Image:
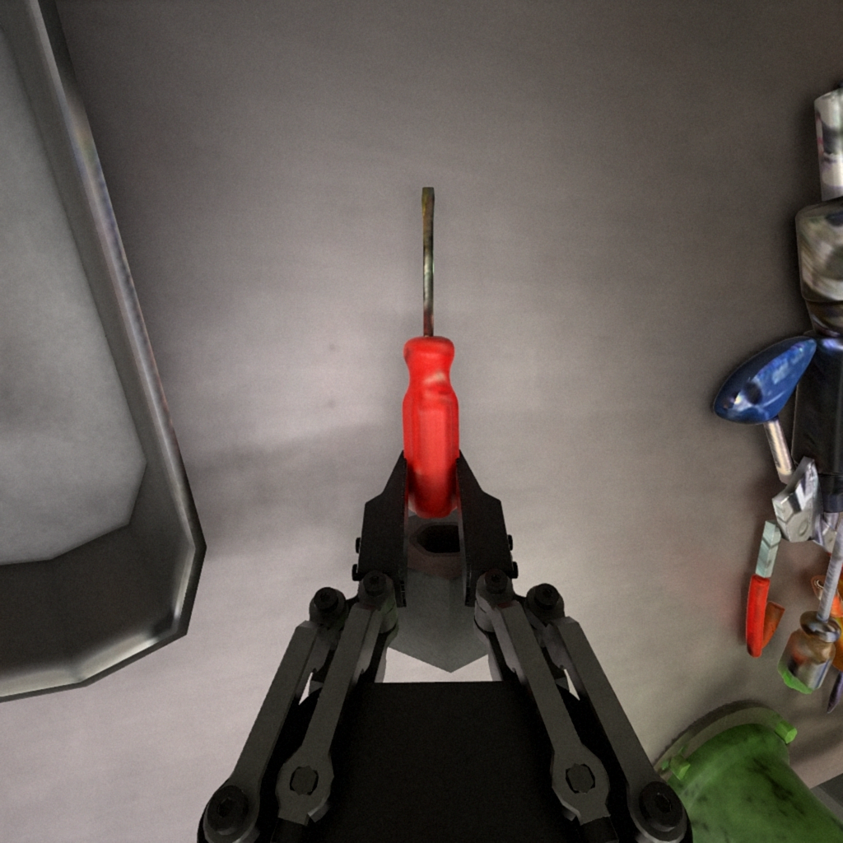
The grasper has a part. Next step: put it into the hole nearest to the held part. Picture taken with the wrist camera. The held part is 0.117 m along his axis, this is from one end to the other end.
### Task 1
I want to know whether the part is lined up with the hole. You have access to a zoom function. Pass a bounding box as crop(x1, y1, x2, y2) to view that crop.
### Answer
crop(250, 280, 550, 580)
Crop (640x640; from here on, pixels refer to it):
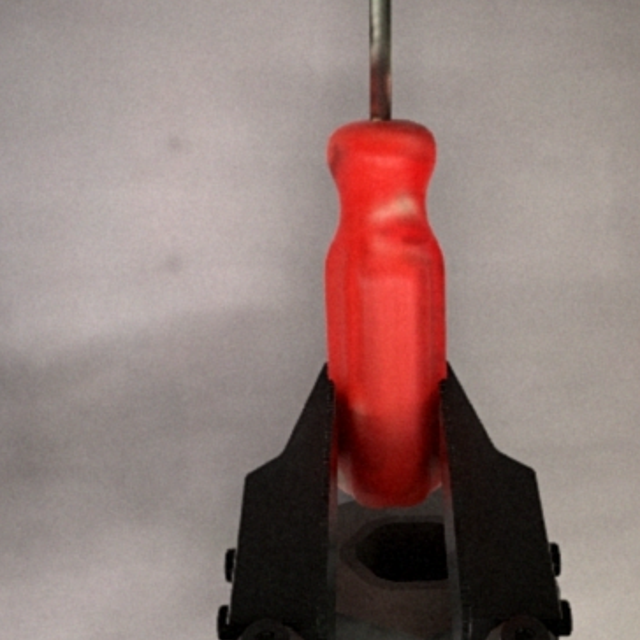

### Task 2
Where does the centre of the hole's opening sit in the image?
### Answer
[415, 550]

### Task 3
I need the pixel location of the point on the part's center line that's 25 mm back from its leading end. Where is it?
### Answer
[387, 366]

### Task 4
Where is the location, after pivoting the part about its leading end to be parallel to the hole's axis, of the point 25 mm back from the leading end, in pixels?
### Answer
[386, 366]

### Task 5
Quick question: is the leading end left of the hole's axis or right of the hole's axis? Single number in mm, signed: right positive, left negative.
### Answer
-4

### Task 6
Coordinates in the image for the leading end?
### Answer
[390, 494]

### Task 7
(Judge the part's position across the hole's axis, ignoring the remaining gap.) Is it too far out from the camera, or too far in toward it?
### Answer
Too far out from the camera, 6 mm.

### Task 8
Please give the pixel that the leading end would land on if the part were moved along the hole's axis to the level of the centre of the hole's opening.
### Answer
[391, 535]

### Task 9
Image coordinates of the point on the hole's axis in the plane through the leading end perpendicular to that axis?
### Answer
[414, 507]

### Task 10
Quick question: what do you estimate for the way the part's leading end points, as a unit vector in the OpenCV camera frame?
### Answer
[0.03, 0.96, 0.27]

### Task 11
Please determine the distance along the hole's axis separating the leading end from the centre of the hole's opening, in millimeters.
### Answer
8
